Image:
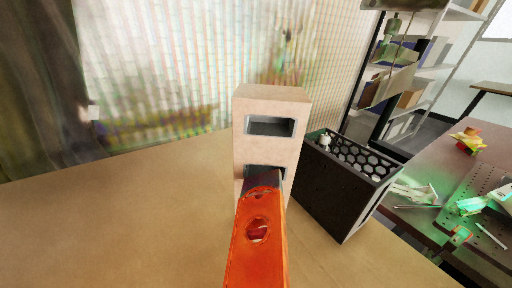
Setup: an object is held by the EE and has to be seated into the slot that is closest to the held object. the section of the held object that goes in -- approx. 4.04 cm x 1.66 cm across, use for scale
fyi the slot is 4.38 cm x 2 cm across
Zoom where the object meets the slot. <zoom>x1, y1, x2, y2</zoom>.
<zoom>150, 98, 340, 288</zoom>
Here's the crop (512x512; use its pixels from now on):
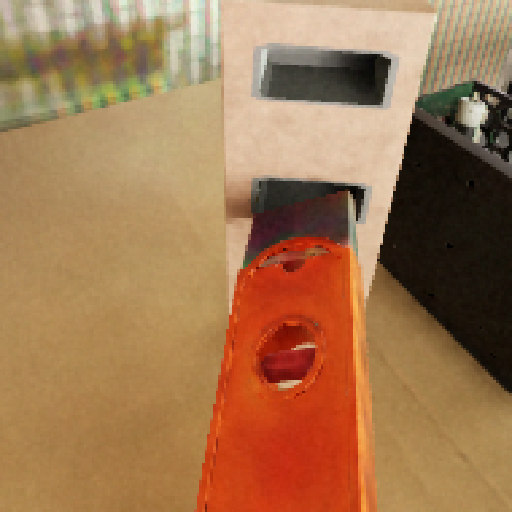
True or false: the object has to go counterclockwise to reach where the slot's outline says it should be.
False.
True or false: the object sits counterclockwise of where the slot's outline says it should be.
True.
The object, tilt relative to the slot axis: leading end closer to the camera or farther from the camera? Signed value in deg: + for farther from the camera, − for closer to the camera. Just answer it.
-4.8
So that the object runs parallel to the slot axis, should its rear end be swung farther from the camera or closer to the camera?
closer
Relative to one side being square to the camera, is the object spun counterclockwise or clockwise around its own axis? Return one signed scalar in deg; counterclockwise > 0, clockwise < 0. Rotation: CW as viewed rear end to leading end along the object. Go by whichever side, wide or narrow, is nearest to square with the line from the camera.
23.1
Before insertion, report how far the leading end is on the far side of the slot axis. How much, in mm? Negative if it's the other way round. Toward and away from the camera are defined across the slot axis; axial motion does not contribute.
-1.8
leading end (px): [303, 206]
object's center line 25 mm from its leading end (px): [301, 259]
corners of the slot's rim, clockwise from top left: [257, 177], [366, 186], [359, 221], [256, 213]
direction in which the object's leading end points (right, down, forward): [0.07, -0.62, 0.78]
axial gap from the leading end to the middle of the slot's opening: 5.5 mm
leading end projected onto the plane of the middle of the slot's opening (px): [303, 196]
